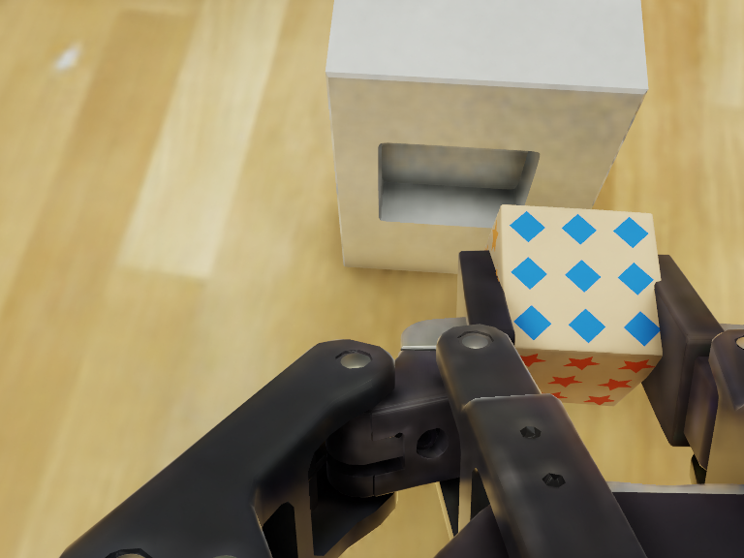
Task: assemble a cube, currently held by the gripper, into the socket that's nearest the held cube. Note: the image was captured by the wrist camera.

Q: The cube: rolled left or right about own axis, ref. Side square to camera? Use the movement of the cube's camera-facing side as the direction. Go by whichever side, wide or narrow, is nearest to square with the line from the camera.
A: right
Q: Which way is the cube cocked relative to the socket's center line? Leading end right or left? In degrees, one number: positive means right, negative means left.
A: -1
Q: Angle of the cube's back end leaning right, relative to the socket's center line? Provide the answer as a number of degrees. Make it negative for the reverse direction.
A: +1
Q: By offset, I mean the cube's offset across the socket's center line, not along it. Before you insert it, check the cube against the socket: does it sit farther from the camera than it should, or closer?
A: Closer
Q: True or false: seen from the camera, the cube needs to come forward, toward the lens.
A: False
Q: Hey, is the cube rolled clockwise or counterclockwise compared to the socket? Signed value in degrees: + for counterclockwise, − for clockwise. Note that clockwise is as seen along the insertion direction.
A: -3
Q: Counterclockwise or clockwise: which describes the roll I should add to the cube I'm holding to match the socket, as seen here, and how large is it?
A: Counterclockwise, 3°.
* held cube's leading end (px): (558, 241)
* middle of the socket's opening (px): (453, 189)
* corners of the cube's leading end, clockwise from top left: (500, 198), (654, 210), (606, 278), (475, 267)
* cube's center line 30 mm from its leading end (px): (563, 377)
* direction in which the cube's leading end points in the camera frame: [0.07, -0.90, 0.44]
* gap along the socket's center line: 14.9 mm
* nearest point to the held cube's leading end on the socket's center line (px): (450, 247)
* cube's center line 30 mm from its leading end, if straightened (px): (561, 377)
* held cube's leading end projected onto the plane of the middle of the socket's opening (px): (556, 181)
